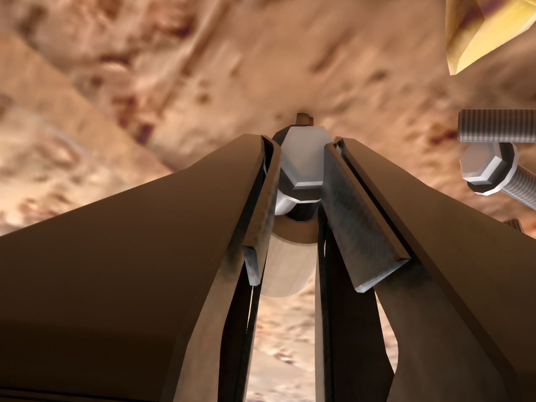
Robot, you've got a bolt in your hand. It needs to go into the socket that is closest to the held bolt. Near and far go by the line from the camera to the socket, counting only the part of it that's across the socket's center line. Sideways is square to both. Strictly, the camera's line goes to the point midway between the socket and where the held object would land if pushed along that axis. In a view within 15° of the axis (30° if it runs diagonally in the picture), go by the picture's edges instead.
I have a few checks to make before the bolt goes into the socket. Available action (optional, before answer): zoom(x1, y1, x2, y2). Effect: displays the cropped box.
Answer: zoom(180, 90, 380, 290)
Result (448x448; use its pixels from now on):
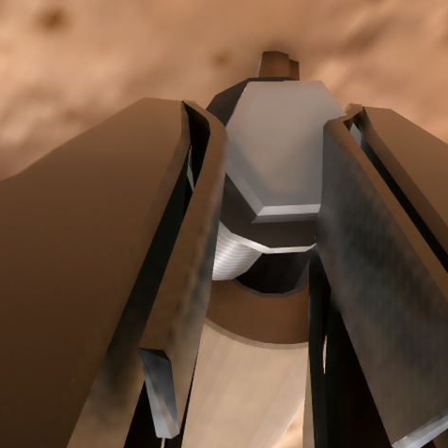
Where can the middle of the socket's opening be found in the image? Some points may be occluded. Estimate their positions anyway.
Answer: (265, 255)
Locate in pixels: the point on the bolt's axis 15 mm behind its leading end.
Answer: (257, 190)
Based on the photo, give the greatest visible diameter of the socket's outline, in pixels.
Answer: 94
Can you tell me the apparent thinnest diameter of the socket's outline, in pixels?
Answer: 71
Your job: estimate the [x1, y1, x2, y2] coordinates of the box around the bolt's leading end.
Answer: [179, 206, 255, 281]
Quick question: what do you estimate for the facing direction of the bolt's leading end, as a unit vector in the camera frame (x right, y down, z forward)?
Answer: [-0.19, 0.27, 0.94]
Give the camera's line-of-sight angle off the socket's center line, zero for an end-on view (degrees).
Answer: 40
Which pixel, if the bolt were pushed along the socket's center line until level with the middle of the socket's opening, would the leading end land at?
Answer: (209, 263)
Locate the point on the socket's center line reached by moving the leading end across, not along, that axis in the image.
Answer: (274, 236)
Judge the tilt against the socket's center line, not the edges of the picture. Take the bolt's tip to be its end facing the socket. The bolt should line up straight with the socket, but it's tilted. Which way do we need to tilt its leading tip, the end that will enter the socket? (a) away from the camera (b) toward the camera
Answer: b
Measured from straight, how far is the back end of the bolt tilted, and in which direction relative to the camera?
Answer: 20°, toward the camera
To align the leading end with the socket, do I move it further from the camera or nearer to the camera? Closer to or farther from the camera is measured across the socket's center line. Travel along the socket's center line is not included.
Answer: Further
